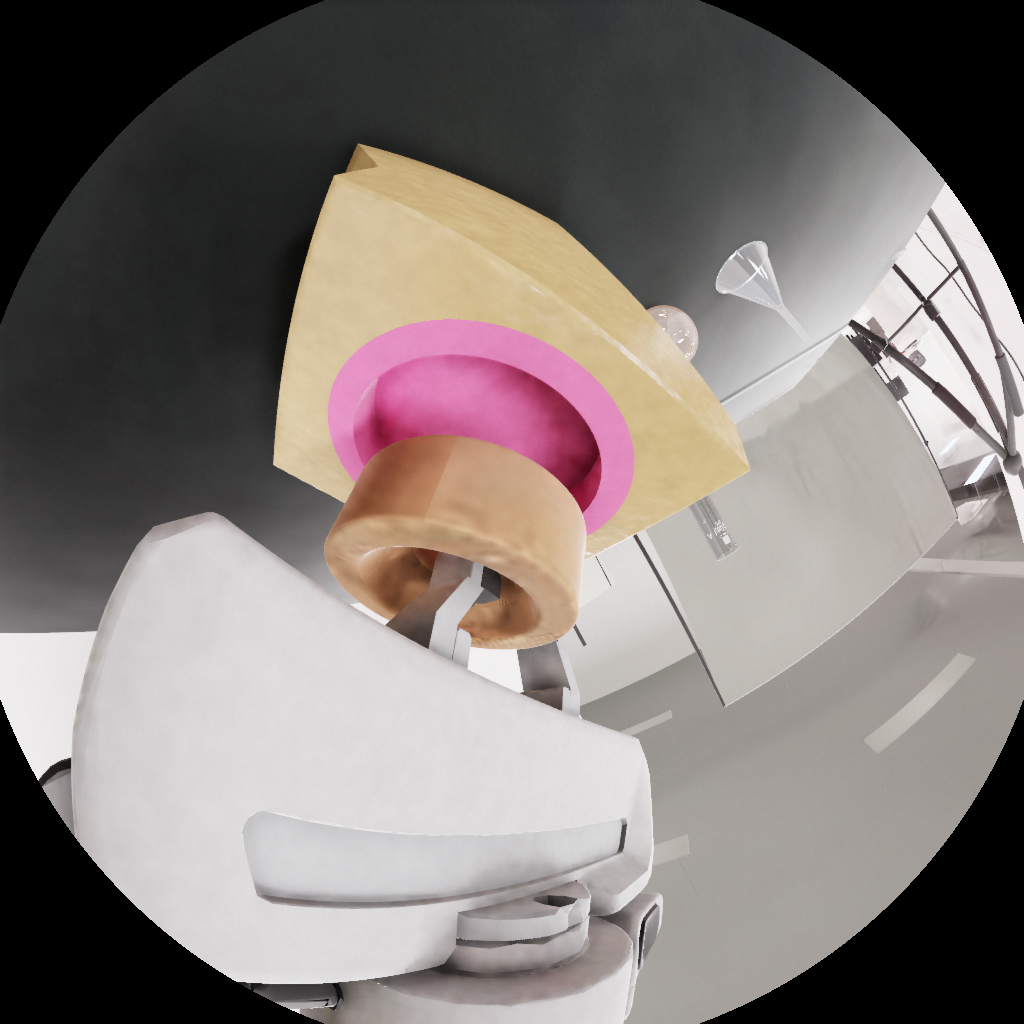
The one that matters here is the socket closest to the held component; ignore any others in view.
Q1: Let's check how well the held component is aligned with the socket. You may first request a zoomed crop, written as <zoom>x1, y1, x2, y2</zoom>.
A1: <zoom>270, 180, 790, 700</zoom>
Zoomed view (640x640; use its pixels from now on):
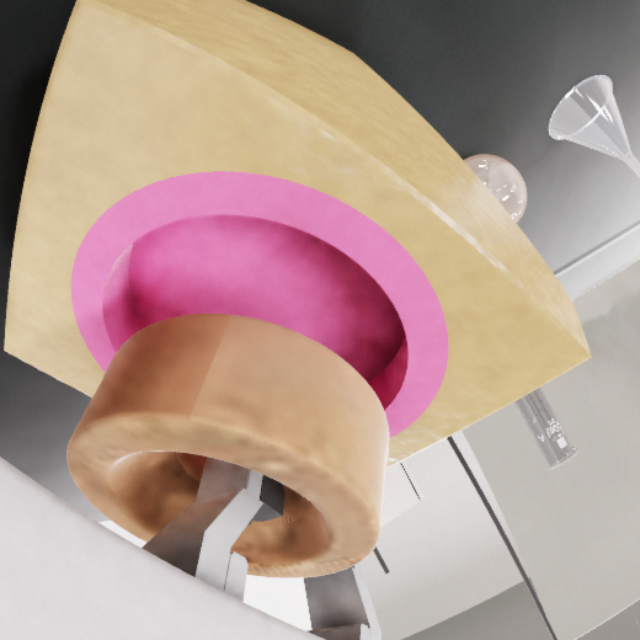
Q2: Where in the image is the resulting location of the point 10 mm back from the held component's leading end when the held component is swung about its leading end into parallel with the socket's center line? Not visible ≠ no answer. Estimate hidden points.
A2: (234, 454)
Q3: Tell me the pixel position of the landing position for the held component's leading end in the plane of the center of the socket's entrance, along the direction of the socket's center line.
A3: (254, 388)
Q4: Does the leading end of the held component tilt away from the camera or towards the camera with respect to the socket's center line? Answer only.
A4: Away
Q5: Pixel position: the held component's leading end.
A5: (243, 424)
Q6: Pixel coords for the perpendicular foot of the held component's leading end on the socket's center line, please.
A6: (234, 391)
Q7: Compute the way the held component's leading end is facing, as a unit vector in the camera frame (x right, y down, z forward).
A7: [0.17, -0.76, 0.63]
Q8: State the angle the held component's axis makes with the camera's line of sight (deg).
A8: 55°
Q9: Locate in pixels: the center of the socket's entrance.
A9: (247, 354)
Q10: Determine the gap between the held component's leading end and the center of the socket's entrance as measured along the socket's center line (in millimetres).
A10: 12.9 mm
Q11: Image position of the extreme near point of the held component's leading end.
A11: (279, 321)
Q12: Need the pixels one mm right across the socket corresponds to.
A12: 3.7
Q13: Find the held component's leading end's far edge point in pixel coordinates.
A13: (223, 486)
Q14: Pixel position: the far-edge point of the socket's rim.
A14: (224, 432)
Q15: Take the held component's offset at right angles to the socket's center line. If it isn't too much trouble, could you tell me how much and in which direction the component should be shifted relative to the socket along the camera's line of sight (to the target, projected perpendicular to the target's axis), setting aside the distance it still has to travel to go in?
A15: 13.8 mm toward the camera
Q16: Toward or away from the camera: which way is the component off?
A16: Away from the camera
